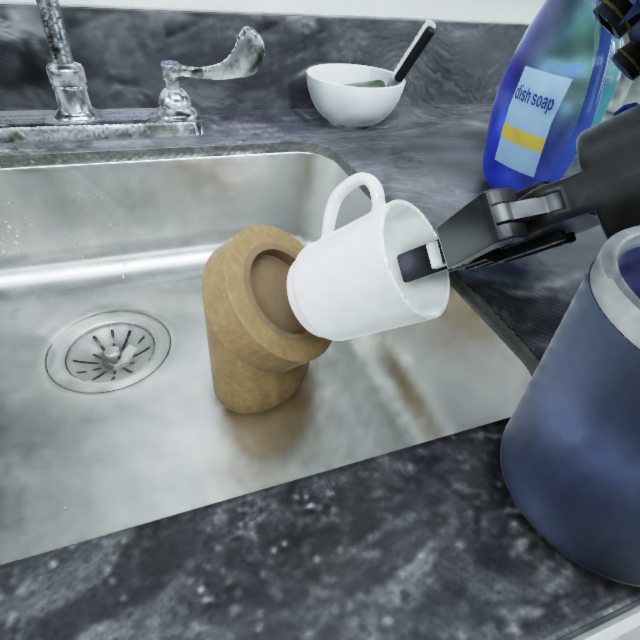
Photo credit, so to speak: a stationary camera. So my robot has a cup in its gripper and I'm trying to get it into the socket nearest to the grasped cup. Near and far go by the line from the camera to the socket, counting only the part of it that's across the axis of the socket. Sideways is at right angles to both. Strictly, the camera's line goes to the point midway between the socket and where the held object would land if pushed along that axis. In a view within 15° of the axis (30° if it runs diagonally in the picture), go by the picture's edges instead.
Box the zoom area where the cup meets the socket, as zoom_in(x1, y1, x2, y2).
zoom_in(140, 200, 400, 460)
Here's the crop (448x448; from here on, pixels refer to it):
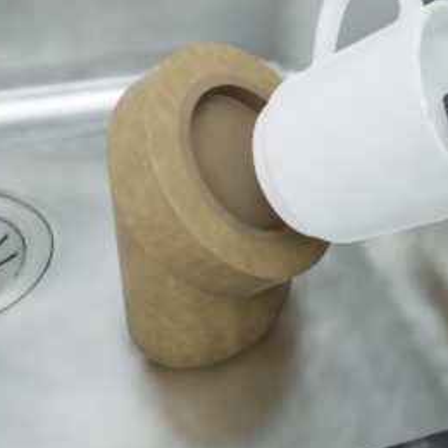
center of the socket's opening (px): (252, 156)
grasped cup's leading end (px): (305, 166)
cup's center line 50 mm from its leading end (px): (394, 132)
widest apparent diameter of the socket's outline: 158 px
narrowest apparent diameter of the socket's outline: 102 px
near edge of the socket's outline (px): (203, 182)
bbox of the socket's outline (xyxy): [189, 84, 308, 231]
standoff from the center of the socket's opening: 32.6 mm
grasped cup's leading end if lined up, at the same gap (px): (300, 129)
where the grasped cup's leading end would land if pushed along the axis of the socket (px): (256, 191)
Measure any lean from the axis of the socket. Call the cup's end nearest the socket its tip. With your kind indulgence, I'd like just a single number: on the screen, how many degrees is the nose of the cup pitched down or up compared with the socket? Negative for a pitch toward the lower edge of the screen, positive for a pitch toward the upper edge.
+5.4°
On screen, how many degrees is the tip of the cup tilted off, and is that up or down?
5.4°, up
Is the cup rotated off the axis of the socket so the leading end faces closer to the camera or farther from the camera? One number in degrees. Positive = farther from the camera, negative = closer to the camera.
3.4
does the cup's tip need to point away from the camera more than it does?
no
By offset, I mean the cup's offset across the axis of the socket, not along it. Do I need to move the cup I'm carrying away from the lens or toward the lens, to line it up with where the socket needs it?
I need to move it away from the lens.
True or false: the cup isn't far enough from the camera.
True
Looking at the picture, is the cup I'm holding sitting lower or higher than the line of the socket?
lower
